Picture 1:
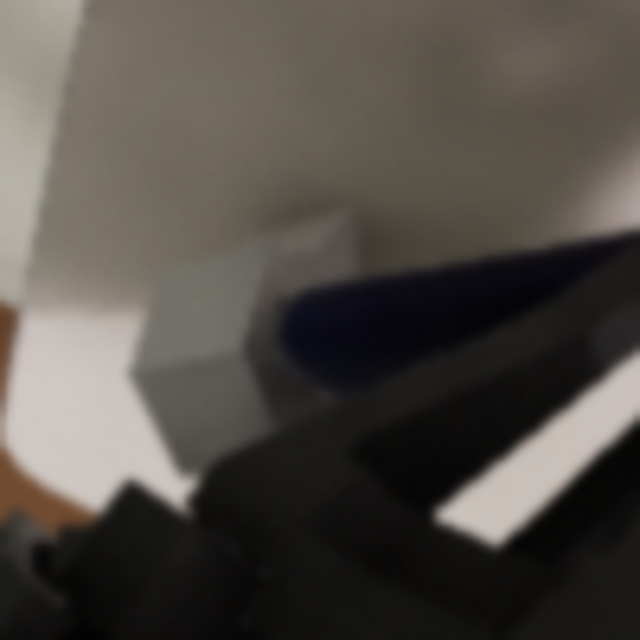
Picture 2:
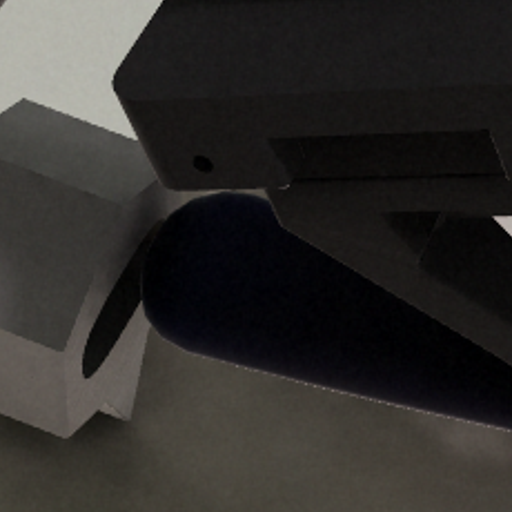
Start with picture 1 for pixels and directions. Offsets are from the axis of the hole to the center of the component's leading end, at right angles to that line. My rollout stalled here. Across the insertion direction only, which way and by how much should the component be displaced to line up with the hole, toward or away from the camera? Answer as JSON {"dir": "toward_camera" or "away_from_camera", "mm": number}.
{"dir": "away_from_camera", "mm": 7.3}
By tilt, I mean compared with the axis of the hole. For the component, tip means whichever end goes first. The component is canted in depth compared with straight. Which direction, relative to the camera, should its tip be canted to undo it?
Toward the camera
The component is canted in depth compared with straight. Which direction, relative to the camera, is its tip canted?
Away from the camera
